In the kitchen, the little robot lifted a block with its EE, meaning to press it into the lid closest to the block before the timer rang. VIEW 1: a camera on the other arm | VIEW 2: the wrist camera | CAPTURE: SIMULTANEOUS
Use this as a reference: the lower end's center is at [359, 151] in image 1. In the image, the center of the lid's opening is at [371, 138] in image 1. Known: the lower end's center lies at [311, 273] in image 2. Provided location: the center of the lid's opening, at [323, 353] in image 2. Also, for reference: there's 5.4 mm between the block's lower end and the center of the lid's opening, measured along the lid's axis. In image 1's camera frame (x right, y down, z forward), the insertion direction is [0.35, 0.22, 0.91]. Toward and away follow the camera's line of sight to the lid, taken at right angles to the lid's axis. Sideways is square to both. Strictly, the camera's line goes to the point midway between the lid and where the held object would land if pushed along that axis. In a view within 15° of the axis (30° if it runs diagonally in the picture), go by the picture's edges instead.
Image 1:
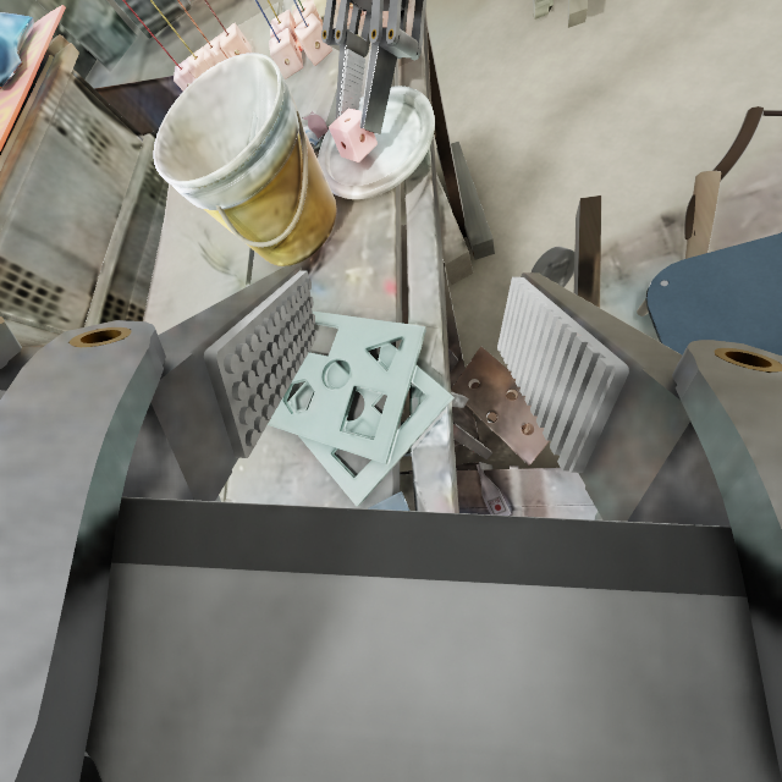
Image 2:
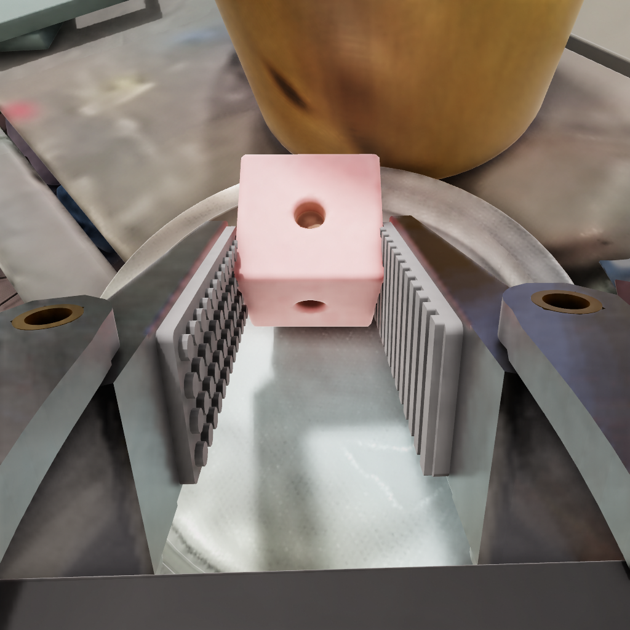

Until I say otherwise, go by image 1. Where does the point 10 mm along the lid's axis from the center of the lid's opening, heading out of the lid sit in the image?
[367, 129]

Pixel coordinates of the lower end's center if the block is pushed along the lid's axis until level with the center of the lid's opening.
[361, 155]

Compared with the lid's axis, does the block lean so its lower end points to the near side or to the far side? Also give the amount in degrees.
near side, 10°

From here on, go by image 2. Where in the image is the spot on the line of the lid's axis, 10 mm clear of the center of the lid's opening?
[320, 335]

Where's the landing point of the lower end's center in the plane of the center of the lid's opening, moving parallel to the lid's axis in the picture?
[313, 285]

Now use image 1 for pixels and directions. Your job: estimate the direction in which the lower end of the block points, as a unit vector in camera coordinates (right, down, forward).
[0.30, 0.41, 0.86]

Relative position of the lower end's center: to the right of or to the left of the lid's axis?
left

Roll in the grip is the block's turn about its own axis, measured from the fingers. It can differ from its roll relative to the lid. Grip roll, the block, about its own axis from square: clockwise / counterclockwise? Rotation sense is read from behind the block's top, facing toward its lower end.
clockwise

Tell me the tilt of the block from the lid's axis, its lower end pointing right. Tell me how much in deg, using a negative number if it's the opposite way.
-6

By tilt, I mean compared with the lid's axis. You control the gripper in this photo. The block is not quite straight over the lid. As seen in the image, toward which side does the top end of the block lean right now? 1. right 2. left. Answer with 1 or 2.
1

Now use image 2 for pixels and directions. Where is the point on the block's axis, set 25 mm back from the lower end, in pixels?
[310, 223]

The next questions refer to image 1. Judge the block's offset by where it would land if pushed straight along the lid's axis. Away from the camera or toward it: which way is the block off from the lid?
toward

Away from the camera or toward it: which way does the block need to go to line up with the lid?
away

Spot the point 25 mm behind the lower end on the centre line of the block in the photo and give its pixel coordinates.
[349, 124]
